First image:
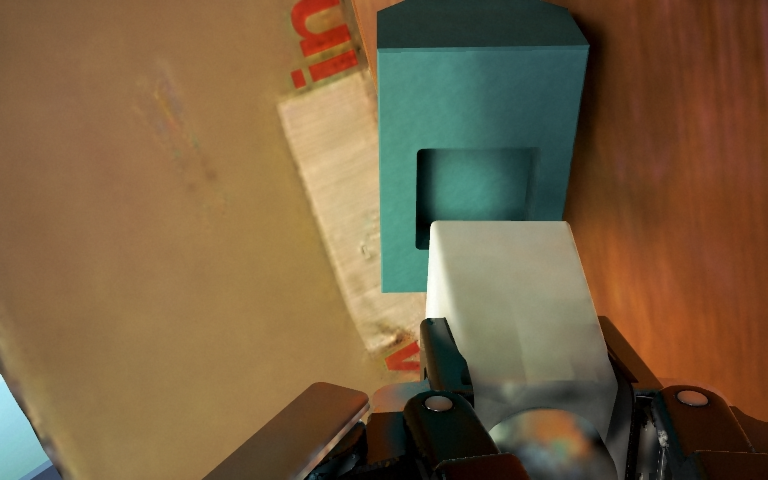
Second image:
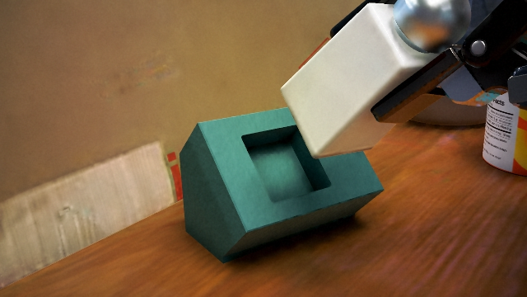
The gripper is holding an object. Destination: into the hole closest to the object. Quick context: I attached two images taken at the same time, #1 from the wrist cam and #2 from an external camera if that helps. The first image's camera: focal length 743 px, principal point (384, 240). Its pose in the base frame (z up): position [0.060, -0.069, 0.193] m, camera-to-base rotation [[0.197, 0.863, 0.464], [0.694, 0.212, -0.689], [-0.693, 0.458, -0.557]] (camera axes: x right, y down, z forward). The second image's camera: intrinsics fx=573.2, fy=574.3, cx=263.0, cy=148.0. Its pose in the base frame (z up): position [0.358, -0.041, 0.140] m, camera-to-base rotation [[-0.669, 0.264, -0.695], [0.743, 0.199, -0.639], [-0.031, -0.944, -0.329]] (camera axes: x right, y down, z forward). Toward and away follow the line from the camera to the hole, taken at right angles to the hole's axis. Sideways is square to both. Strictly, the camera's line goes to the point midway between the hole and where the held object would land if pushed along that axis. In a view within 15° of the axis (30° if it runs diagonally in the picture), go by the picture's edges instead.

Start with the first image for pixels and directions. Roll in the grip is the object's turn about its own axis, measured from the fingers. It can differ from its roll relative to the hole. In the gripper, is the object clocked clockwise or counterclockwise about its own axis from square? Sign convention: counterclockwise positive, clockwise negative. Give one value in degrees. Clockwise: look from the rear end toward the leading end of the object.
-1
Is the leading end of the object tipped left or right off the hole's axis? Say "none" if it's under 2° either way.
none
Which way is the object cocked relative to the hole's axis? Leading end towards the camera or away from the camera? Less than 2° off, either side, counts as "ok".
Away
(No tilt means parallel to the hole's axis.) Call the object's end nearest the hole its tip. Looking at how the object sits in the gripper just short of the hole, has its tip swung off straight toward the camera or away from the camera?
Its tip has swung 4° away from the camera.
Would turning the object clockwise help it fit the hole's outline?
No.
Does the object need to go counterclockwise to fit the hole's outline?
Yes
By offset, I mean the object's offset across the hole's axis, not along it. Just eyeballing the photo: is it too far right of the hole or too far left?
It's too far right.
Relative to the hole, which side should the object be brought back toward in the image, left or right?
Left
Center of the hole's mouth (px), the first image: (476, 200)
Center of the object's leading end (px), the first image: (493, 276)
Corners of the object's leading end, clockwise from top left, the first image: (430, 218), (569, 219), (551, 329), (424, 329)
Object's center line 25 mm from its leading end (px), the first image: (509, 336)
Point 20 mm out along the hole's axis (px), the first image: (483, 239)
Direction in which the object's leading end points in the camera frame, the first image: [-0.02, -0.52, 0.86]
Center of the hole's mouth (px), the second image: (287, 161)
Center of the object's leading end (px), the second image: (325, 120)
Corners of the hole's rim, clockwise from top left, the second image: (240, 135), (300, 123), (332, 186), (272, 203)
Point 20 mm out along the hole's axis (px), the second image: (306, 139)
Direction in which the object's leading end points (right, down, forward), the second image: [-0.47, 0.51, 0.72]
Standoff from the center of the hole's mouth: 37 mm
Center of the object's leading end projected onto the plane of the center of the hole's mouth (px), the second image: (287, 162)
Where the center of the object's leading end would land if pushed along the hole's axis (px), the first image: (477, 200)
